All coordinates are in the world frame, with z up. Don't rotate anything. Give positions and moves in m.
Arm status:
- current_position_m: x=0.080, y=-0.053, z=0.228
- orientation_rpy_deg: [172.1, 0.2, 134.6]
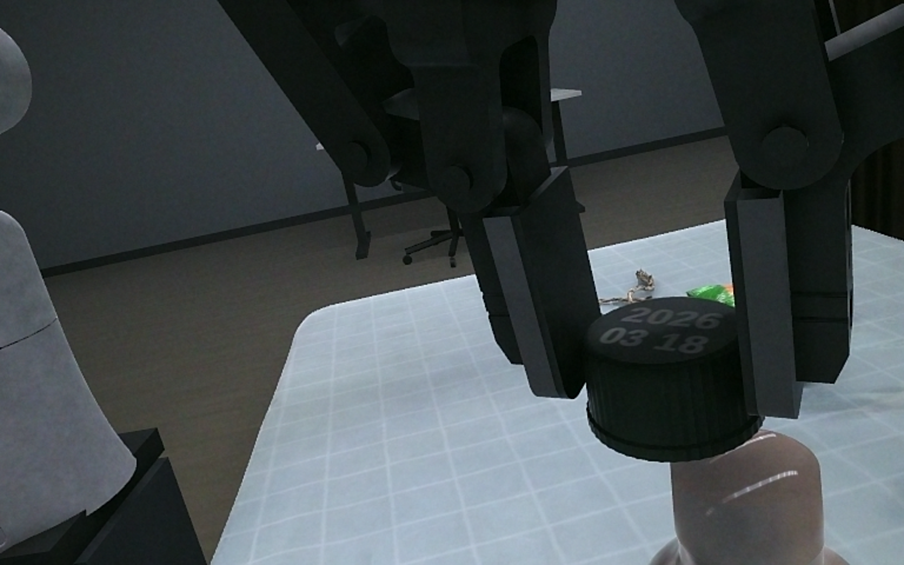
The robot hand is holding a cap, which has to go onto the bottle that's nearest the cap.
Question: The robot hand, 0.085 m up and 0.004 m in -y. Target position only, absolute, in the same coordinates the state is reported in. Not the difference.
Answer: x=0.080, y=-0.057, z=0.313
